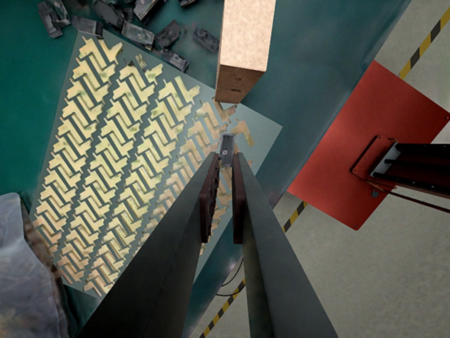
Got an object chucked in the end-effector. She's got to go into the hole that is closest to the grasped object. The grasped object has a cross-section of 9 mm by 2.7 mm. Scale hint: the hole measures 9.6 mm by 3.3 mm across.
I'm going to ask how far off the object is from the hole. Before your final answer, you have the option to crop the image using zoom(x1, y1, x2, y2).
zoom(160, 50, 310, 200)
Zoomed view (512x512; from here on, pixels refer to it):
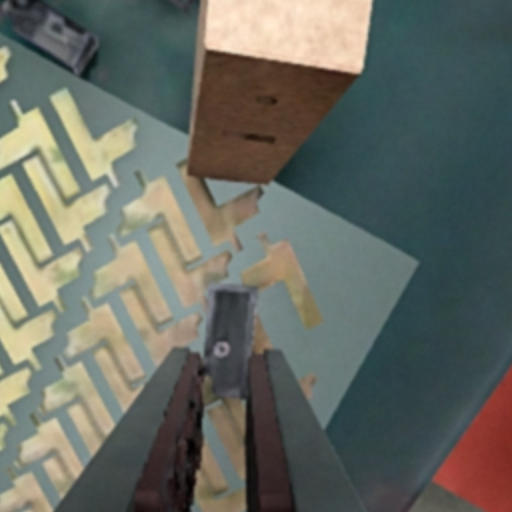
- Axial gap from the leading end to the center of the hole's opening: 26.0 mm
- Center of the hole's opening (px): [248, 136]
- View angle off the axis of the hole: 72.1°
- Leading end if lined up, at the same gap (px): [233, 285]
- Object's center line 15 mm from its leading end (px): [226, 365]
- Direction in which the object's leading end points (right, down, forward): [0.09, -0.98, -0.18]
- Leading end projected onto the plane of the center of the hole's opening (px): [248, 130]
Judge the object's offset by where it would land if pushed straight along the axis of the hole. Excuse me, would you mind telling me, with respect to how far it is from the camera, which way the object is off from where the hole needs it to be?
Too near the camera
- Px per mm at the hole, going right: 5.6
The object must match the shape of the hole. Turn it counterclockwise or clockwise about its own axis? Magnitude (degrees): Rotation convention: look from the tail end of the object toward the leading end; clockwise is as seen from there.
13.9° clockwise
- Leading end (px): [233, 284]
